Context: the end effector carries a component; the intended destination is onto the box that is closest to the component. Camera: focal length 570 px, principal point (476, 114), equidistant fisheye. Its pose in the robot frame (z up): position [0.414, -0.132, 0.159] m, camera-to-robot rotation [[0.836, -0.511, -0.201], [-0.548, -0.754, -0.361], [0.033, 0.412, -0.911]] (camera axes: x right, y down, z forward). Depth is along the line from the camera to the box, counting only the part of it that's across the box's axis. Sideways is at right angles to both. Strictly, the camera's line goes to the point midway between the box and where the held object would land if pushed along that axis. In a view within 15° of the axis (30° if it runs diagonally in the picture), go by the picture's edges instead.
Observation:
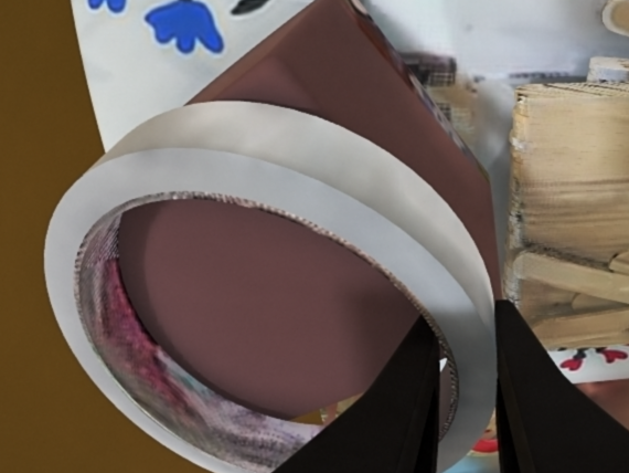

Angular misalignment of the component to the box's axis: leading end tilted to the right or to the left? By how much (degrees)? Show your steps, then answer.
Leading end at (275, 314)
10 mm back along its center line: (263, 347)
If it were straight, that would be at (264, 347)
The difference has a component of 0.8 px to the left
At about 4.88 px/mm, that's 0.8 / 4.88 = 0.2 mm
Its back end leans asin(0.2 / 10) = 1° that way, so its leading end points to the right
Final answer: Right, 1°

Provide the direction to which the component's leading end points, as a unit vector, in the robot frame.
[0.01, -0.02, -1.00]

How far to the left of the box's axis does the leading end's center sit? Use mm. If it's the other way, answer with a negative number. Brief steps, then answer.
Leading end at (275, 314), box at (256, 299)
Gap along the axis ≈ 2.5 mm
Pushed straight on, it lands at (278, 307)
Its miss has a component of 23.4 px to the right
Scale that way ≈ 4.52 px/mm
Offset = 23.4 / 4.52 = 5.2 mm
Final answer: -5.2

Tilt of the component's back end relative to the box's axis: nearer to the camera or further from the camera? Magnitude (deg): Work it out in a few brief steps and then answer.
If it were straight, the component would be seen about 48° from end-on
It's seen about 48° from end-on
Its back end leans 48 - 48 = 0°
Final answer: 0°

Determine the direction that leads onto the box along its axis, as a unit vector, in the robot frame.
[0.00, 0.00, -1.00]

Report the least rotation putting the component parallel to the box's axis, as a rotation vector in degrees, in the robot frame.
[1, 0, 0]

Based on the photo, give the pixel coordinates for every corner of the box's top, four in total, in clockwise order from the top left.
(49, 248), (269, 58), (508, 333), (260, 433)

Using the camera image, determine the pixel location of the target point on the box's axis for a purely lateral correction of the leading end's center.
(253, 306)

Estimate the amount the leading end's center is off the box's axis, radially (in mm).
5.2 mm
